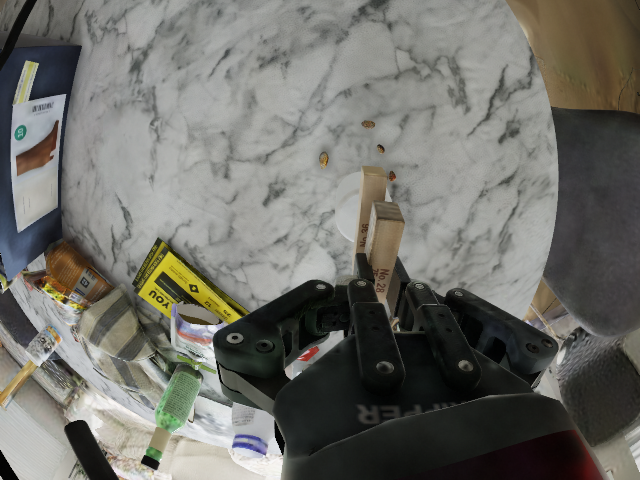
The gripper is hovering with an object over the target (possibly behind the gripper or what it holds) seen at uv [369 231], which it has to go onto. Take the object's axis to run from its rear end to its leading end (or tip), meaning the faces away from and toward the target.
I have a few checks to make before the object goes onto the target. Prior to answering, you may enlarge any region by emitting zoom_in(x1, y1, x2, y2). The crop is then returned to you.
zoom_in(260, 110, 510, 360)
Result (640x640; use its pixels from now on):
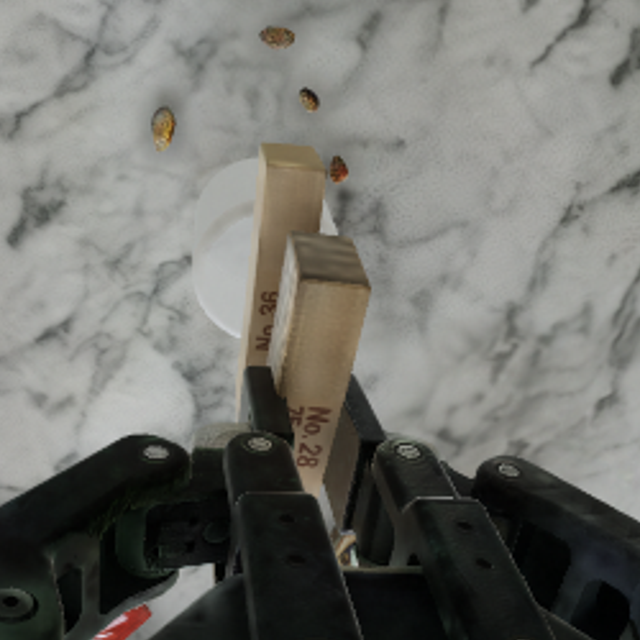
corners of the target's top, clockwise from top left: [265, 162], [330, 168], [289, 436], [234, 432]
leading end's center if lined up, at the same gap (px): [283, 334]
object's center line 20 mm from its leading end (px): [300, 424]

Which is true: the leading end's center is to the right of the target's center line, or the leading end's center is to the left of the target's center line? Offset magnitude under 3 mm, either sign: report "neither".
neither

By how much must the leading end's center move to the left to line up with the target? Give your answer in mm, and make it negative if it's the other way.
0.8
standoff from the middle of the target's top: 12.1 mm
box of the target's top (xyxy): [234, 162, 330, 436]

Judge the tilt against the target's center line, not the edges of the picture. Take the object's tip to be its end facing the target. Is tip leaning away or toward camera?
toward
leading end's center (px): [293, 374]
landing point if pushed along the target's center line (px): [289, 350]

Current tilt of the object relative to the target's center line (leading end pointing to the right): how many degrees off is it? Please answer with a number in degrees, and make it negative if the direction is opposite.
1

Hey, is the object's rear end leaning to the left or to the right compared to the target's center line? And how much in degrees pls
left, 1°
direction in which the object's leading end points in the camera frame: [0.08, -0.51, 0.86]
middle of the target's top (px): [280, 311]

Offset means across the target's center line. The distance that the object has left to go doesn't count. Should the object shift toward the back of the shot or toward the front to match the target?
Toward the front

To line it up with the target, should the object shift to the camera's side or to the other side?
the camera's side

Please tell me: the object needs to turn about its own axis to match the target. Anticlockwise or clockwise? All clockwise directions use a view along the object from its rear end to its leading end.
anticlockwise
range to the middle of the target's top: 18.6 cm
